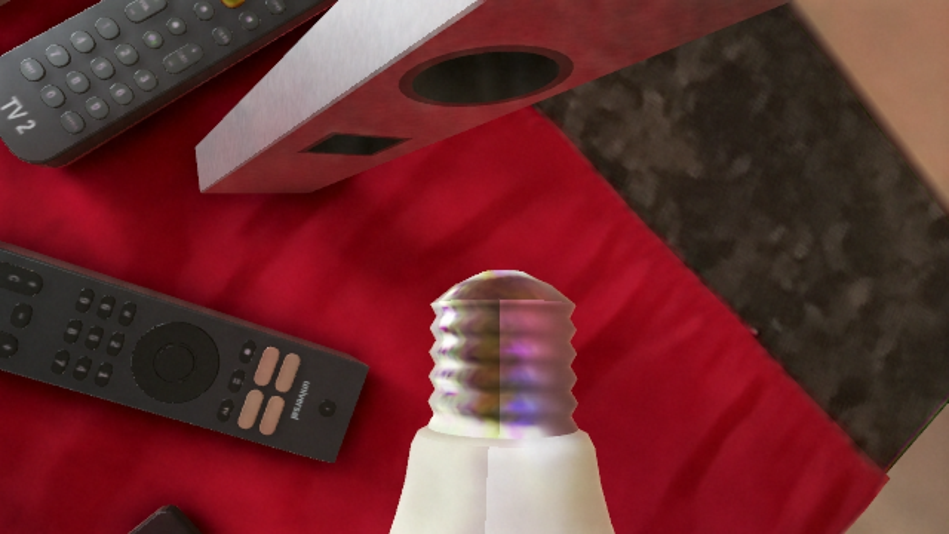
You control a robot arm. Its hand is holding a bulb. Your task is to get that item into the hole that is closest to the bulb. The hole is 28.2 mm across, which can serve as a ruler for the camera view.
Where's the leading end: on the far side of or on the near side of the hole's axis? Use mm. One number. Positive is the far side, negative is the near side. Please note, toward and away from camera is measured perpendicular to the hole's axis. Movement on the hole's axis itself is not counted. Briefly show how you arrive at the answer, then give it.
Leading end at [502, 273], hole at [485, 80]
Gap along the axis ≈ 37.0 mm
Pushed straight in, it lands at [483, 72]
Its miss has a component of 8.8 px to the near side
Scale that way ≈ 1.79 px/mm
Offset = 8.8 / 1.79 = 4.9 mm
Answer: -4.9
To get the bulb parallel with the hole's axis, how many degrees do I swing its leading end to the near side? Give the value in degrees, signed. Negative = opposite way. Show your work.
If it were straight, the bulb would be seen about 92° from end-on
It's seen about 82° from end-on
Its rear end leans 92 - 82 = 10° to the near side, so its leading end points to the far side
Answer: 10
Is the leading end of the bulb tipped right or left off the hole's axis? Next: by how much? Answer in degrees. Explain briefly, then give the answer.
Leading end at [502, 273]
30 mm back along its center line: [502, 442]
If it were straight, that would be at [518, 434]
The difference has a component of 16.4 px left
At about 5.54 px/mm, that's 16.4 / 5.54 = 3.0 mm
Its rear end leans asin(3.0 / 30) = 6° that way, so its leading end points right
Answer: 6° right
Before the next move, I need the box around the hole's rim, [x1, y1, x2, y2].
[412, 51, 559, 103]
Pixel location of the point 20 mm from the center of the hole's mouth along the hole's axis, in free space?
[495, 184]
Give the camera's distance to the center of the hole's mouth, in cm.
10.6 cm
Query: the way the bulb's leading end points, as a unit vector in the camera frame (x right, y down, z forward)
[0.01, -0.99, 0.16]
